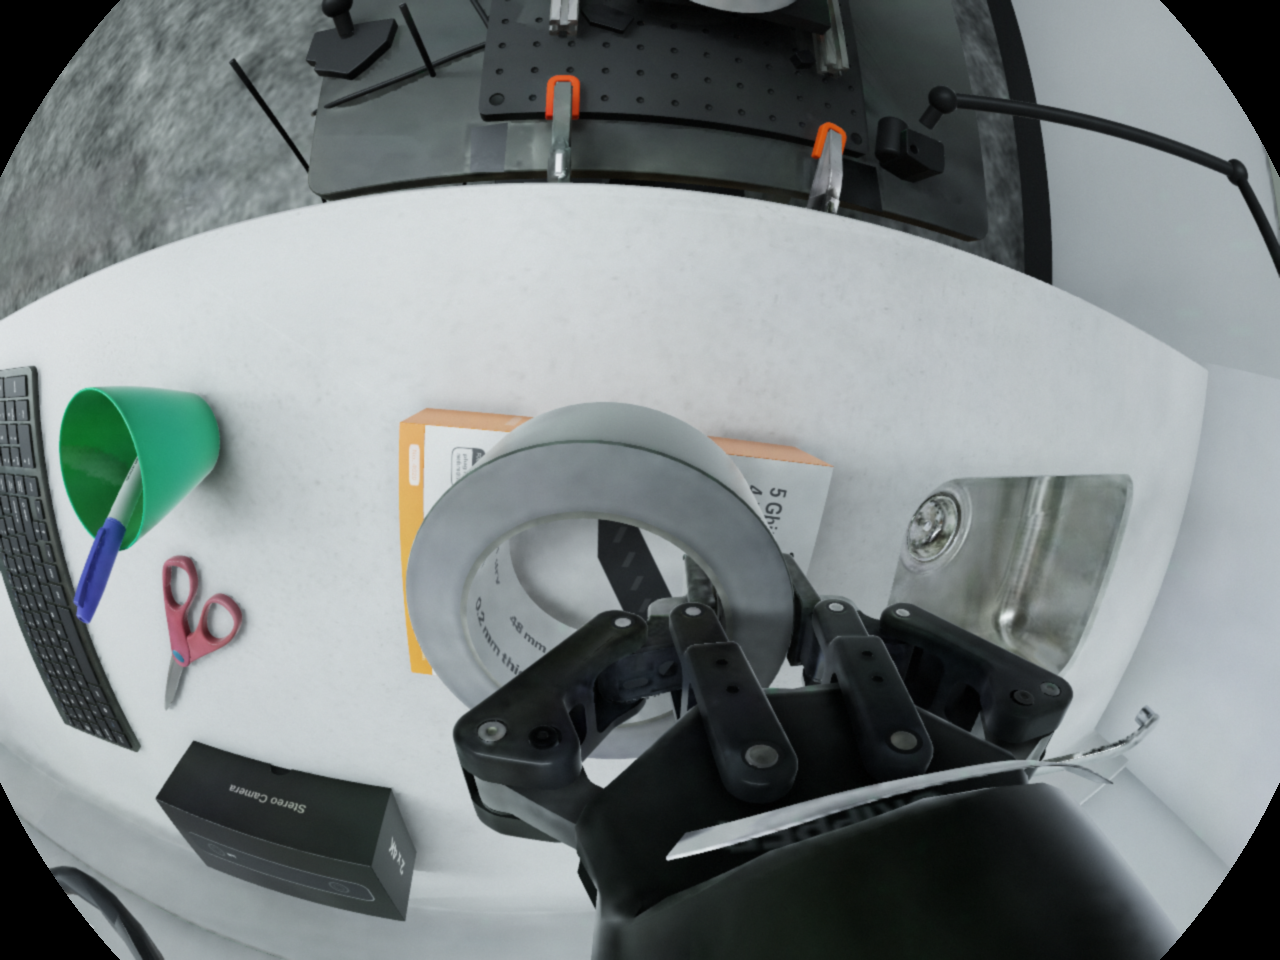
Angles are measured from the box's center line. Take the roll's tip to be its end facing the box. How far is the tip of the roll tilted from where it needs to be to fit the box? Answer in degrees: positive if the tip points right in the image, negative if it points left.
+11°
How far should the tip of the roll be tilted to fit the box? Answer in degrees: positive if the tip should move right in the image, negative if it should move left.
-11°
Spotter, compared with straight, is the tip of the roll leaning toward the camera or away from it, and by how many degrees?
Toward the camera, 2°
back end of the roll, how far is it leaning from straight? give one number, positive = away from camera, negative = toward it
+2°
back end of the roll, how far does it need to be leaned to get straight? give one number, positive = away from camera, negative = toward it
-2°
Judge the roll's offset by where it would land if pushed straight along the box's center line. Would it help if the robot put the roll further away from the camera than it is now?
Yes
